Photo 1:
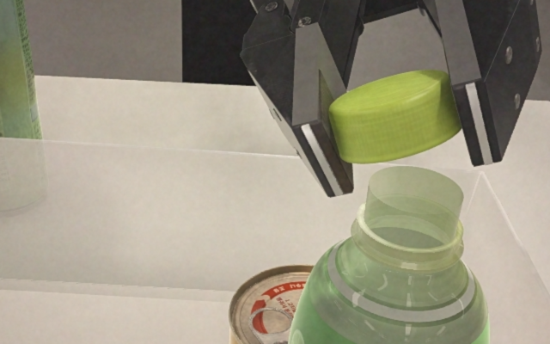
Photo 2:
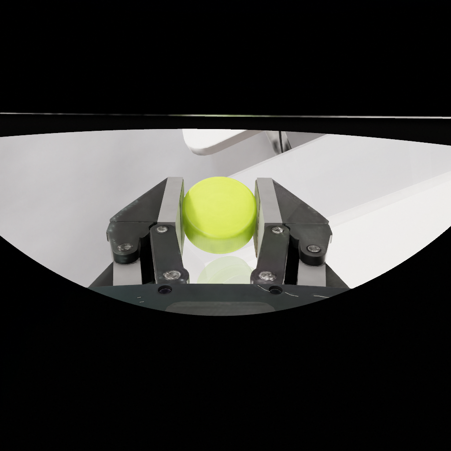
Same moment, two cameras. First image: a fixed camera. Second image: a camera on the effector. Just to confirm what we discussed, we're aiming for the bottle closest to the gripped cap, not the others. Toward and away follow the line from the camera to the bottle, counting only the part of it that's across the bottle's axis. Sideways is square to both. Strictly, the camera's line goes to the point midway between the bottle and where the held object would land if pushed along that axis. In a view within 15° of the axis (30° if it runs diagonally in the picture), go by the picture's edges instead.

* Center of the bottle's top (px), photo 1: (415, 188)
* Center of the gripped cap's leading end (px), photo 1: (400, 137)
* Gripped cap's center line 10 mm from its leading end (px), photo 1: (389, 98)
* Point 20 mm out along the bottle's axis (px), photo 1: (428, 121)
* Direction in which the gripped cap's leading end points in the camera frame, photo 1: [0.31, 0.91, 0.29]
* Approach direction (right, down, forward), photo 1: [-0.06, 0.87, 0.49]
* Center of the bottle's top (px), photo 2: (223, 281)
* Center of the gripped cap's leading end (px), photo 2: (219, 221)
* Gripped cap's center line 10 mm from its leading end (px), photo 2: (219, 208)
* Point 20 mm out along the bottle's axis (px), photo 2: (204, 257)
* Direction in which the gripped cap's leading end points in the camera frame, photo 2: [-0.02, 0.52, 0.86]
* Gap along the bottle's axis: 21.4 mm
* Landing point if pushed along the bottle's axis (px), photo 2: (238, 249)
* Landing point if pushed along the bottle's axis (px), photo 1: (387, 213)
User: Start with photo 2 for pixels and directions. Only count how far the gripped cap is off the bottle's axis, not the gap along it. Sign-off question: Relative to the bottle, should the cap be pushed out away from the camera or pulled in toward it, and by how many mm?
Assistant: In toward the camera, 9.4 mm
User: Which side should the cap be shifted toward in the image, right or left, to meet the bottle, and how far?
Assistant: Left, 13.4 mm
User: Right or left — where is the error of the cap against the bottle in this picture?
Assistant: Right
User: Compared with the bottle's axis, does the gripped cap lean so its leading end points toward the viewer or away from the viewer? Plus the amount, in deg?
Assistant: Away, 18°
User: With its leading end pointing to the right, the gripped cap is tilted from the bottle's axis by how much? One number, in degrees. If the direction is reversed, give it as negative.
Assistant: -16
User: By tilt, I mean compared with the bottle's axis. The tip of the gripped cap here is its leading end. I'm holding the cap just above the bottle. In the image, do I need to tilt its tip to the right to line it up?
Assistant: Yes
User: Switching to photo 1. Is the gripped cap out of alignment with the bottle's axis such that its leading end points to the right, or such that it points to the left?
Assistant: Right
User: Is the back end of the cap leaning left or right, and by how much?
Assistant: Left, 24°
